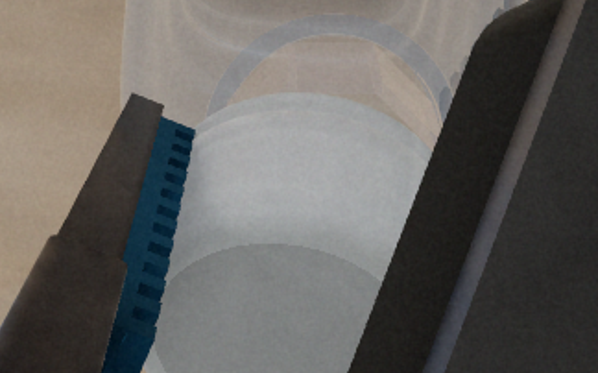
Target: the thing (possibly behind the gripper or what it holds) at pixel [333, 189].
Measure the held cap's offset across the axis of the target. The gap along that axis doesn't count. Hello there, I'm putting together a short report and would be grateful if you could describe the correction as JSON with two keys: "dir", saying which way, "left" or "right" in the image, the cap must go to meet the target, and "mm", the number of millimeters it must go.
{"dir": "right", "mm": 3}
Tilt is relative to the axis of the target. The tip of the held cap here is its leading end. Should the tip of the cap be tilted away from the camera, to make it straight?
Yes
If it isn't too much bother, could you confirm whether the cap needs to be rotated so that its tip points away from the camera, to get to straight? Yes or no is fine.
Yes
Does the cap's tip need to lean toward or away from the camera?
It needs to lean away from the camera.
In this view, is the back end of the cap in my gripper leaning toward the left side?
Yes
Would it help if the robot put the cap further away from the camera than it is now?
Yes
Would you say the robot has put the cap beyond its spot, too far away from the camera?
No
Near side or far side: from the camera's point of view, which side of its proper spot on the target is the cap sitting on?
Near side
